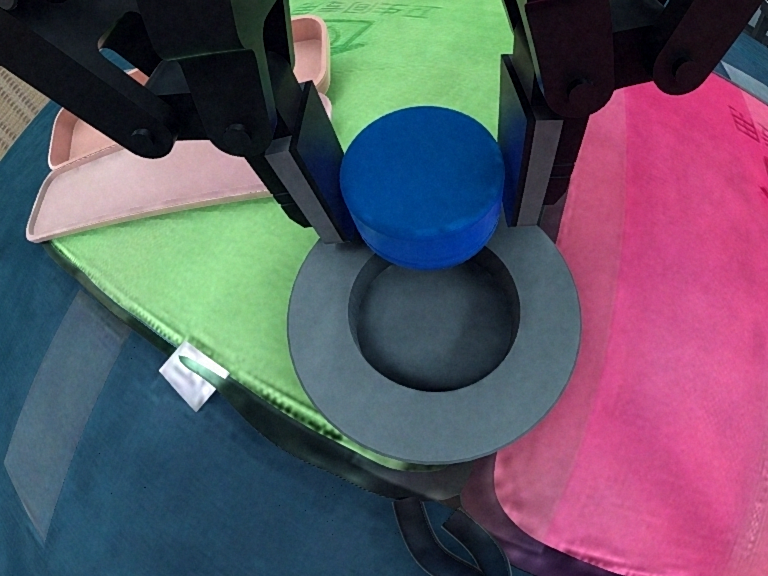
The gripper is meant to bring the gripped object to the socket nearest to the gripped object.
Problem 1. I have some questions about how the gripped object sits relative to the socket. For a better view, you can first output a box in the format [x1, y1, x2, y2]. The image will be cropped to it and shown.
[230, 30, 660, 460]
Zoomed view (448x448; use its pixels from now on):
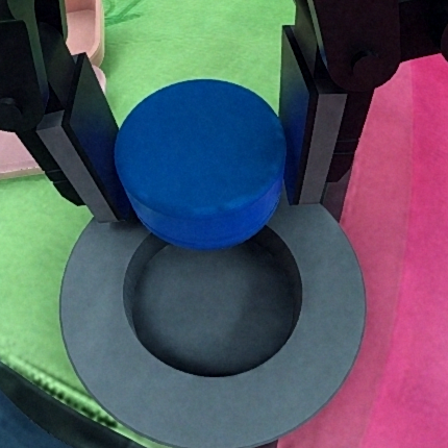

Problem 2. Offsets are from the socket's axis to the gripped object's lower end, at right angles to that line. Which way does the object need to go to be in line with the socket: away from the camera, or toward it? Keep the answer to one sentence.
It needs to go toward the camera.

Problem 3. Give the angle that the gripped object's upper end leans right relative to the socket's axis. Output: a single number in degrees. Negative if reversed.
-3.4

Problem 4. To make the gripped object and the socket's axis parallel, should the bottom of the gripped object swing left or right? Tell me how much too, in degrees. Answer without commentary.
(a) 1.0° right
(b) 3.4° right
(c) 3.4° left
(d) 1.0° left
c

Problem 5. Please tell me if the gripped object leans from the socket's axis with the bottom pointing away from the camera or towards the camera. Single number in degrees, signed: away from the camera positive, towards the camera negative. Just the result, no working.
7.6

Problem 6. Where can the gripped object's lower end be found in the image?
(205, 180)

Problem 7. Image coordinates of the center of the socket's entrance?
(213, 286)

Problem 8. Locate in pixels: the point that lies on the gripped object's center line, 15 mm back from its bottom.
(199, 147)

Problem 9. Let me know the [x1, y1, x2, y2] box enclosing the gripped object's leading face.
[130, 121, 280, 251]

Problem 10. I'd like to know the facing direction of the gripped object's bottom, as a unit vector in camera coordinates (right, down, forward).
[0.18, 0.30, 0.94]

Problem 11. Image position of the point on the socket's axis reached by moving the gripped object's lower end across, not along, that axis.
(213, 280)

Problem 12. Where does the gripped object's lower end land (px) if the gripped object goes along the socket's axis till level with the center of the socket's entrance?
(205, 188)

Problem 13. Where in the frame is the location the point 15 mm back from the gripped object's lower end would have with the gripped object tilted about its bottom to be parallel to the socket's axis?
(203, 141)

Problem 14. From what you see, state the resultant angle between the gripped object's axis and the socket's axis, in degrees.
8.3°
